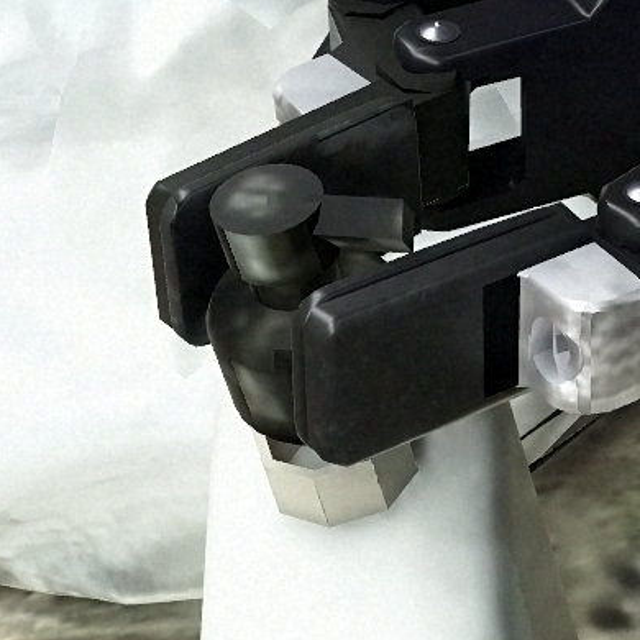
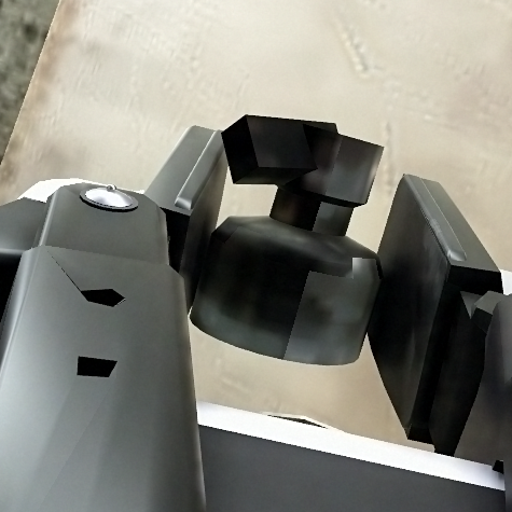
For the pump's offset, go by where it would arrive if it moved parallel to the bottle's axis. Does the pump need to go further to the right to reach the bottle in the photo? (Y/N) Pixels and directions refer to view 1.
N
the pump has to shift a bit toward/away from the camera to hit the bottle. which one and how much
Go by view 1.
away, 8 mm
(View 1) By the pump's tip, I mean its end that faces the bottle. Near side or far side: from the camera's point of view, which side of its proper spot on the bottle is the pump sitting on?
Near side
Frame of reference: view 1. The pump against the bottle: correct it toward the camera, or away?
away
